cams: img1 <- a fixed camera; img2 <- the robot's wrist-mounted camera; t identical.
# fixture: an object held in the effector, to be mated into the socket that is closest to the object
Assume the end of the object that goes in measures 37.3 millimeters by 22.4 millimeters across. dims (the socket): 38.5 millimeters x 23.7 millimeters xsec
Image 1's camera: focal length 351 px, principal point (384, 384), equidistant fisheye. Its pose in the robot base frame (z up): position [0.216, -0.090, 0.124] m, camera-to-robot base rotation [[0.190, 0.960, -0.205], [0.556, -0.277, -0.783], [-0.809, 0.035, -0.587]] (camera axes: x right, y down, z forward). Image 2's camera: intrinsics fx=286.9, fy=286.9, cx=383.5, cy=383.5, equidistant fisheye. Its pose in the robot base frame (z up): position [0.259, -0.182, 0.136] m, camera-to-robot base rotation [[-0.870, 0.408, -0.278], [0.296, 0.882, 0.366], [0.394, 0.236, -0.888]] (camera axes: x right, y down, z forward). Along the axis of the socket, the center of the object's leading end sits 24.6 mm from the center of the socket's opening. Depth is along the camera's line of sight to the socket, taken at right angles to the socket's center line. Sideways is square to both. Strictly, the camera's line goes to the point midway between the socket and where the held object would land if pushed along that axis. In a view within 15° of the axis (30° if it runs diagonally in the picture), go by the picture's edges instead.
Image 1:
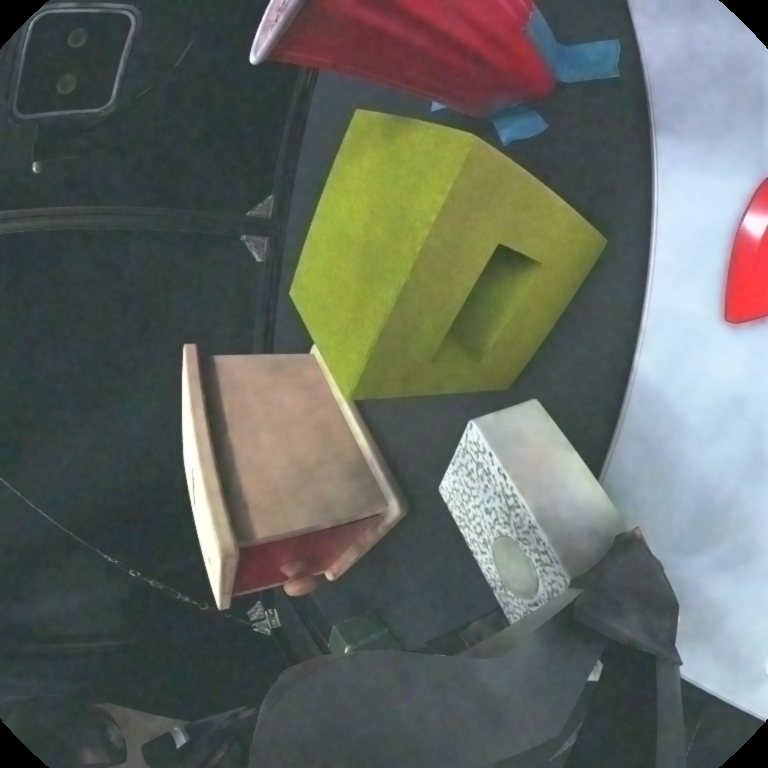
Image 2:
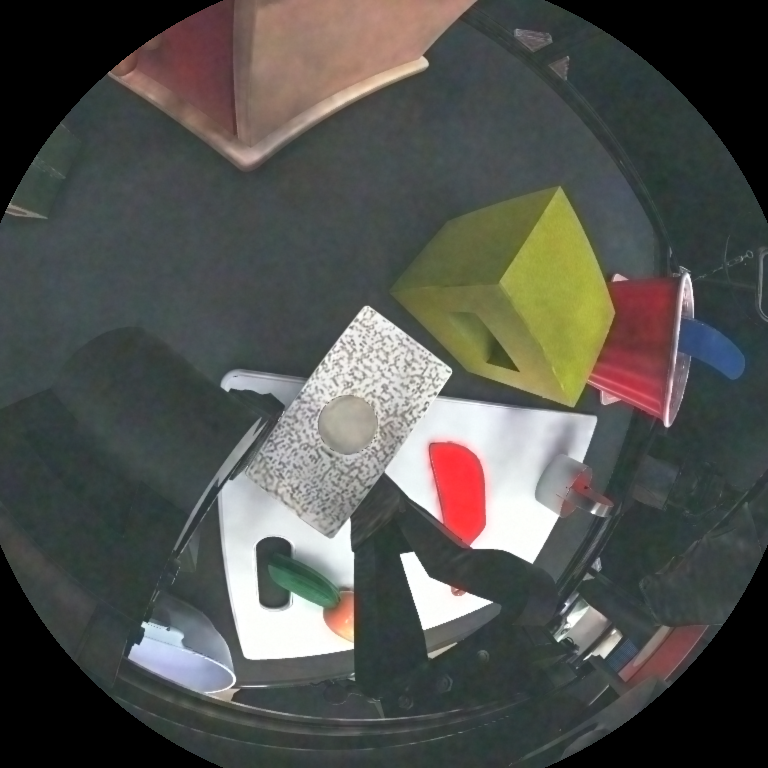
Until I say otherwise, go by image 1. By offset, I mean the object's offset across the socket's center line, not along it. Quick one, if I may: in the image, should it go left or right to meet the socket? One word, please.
right

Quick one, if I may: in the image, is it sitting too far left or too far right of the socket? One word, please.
left

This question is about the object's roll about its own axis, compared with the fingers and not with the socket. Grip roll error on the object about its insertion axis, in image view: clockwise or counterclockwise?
counterclockwise

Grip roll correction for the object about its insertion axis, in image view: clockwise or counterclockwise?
clockwise

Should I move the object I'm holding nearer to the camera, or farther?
I should move it nearer.

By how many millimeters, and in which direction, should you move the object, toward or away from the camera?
13.6 mm toward the camera

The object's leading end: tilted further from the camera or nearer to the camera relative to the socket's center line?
further

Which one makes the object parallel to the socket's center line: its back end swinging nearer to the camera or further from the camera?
further

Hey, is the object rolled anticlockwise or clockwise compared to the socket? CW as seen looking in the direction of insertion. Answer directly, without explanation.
anticlockwise
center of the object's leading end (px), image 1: (483, 447)
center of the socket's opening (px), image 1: (489, 311)
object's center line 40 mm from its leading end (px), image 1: (557, 564)
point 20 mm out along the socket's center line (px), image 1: (536, 356)
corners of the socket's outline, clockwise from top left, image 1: (498, 242), (543, 264), (480, 363), (429, 362)
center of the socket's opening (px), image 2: (481, 341)
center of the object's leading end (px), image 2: (402, 342)
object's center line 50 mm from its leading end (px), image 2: (322, 457)
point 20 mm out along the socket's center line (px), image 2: (456, 378)
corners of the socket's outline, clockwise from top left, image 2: (439, 311), (475, 312), (521, 372), (485, 362)
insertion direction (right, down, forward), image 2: [0.59, -0.80, 0.05]
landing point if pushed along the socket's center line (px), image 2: (440, 292)
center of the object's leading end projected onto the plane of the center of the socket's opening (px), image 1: (439, 388)
